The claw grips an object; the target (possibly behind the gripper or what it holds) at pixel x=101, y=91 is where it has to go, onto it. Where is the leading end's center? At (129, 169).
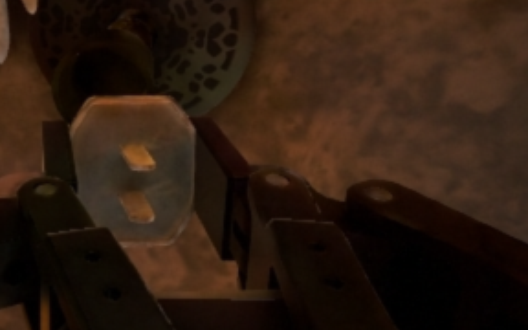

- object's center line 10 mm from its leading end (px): (136, 181)
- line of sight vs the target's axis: 21°
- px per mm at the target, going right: 3.5
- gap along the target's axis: 15.8 mm
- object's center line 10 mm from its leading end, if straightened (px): (124, 187)
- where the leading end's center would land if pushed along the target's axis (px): (136, 145)
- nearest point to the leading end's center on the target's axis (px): (91, 110)
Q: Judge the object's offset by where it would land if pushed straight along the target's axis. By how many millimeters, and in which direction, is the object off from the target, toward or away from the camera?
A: 11.6 mm away from the camera
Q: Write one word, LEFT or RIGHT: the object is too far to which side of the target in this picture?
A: RIGHT
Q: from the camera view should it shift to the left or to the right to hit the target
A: to the left
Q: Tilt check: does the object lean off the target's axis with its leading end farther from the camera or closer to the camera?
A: farther
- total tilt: 19°
